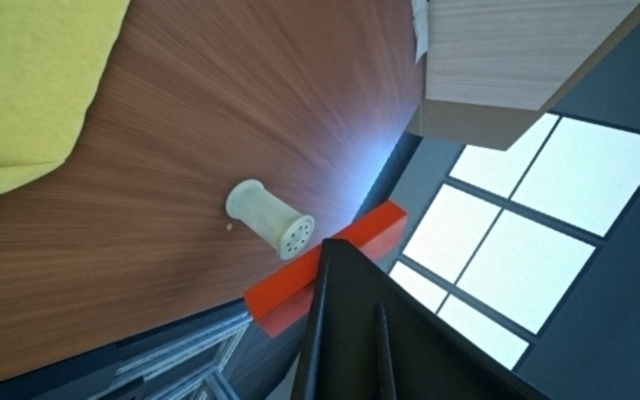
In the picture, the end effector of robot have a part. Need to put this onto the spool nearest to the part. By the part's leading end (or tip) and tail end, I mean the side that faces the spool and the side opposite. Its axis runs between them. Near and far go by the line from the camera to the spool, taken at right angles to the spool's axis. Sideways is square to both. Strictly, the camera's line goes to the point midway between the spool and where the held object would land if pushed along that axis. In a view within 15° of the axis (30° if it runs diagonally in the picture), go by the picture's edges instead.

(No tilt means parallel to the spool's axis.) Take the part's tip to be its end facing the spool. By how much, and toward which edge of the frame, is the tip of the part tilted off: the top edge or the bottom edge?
13° toward the top edge

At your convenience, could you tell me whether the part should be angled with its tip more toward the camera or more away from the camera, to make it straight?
Toward

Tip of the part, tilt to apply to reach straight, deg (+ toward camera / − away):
10°

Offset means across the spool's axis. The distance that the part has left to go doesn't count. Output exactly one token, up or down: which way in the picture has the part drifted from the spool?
up

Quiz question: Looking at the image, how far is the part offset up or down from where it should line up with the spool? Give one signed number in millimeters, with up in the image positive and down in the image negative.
+2.8 mm

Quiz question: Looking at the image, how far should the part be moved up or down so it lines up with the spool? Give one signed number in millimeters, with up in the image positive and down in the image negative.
-2.8 mm
